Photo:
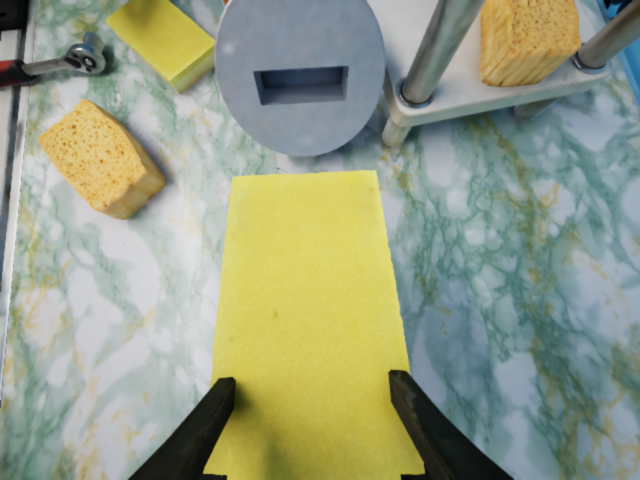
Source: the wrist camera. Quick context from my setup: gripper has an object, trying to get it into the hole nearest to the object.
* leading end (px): (305,184)
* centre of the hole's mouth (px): (302,86)
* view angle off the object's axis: 56.9 deg
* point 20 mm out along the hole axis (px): (303,99)
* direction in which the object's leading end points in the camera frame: [-0.05, -0.94, 0.34]
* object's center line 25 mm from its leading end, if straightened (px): (307,223)
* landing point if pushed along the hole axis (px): (301,86)

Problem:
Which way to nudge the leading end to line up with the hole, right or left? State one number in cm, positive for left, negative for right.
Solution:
-0.06

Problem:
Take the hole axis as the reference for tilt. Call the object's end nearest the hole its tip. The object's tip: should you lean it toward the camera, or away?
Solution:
away

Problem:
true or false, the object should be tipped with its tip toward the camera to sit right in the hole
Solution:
false

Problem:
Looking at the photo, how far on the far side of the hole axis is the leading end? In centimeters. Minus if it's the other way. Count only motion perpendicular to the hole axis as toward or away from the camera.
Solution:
-0.02
